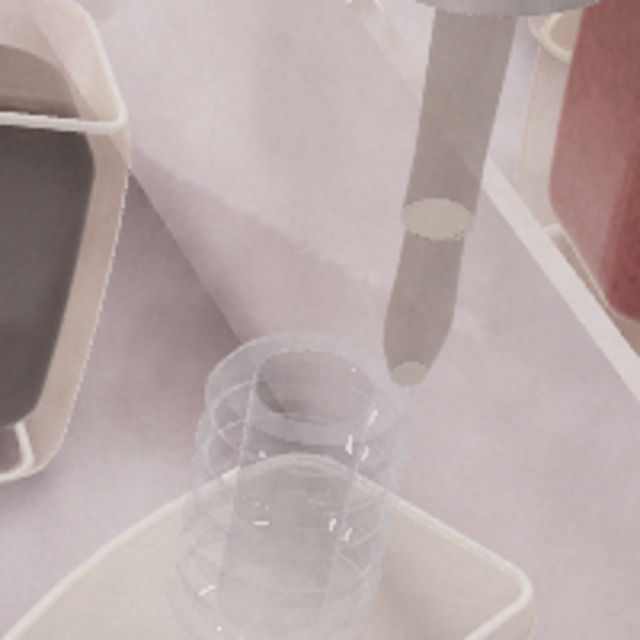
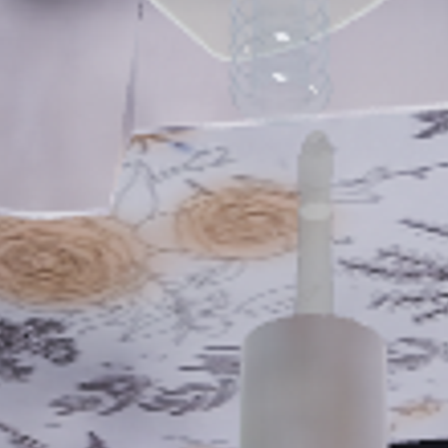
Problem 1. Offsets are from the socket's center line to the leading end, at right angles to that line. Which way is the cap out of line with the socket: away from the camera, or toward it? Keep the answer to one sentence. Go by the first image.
It is out of line toward the camera.
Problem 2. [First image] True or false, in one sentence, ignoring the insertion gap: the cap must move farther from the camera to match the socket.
True, it must move farther from the camera.
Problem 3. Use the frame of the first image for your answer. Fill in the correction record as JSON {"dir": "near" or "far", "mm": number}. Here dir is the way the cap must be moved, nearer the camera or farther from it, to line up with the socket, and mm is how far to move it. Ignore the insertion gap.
{"dir": "far", "mm": 1.2}
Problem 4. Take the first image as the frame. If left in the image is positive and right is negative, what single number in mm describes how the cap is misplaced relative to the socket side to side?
-4.8 mm
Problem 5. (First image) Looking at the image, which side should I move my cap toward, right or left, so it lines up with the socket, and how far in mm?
Left, 4.8 mm
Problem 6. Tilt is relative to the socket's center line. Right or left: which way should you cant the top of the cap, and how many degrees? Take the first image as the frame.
Right, 1.7 degrees
